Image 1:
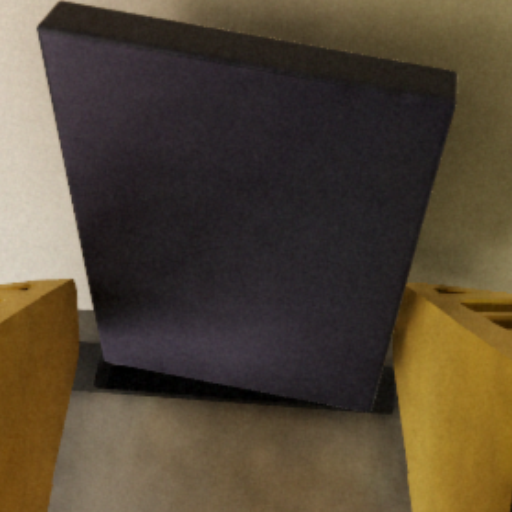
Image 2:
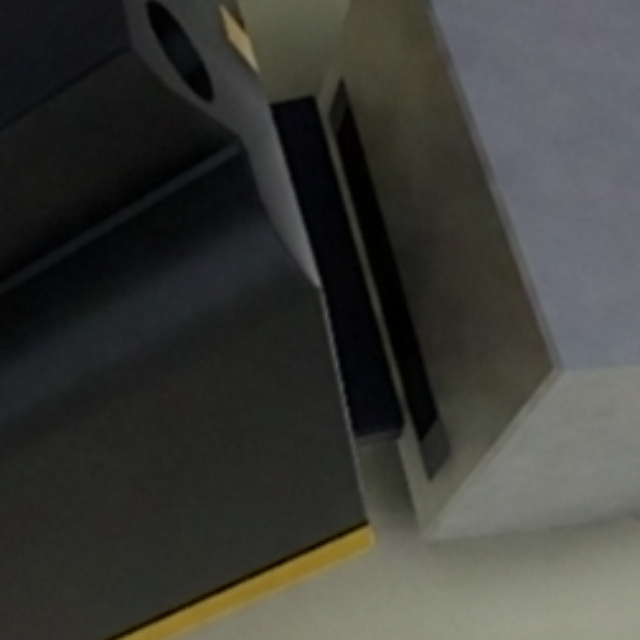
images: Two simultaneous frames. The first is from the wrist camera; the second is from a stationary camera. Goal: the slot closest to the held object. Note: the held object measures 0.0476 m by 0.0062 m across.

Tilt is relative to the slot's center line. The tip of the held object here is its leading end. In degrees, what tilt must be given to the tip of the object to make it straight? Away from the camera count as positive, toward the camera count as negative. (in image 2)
+12°

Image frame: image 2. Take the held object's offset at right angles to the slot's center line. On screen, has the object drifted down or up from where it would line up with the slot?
Up

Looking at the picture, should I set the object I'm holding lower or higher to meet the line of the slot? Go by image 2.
lower

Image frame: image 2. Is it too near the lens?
No

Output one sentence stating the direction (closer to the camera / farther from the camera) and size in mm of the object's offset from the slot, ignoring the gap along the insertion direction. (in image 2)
The object is 0.9 mm farther from the camera.

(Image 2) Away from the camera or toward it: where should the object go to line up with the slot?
Toward it

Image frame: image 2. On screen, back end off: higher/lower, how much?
Lower, 10°
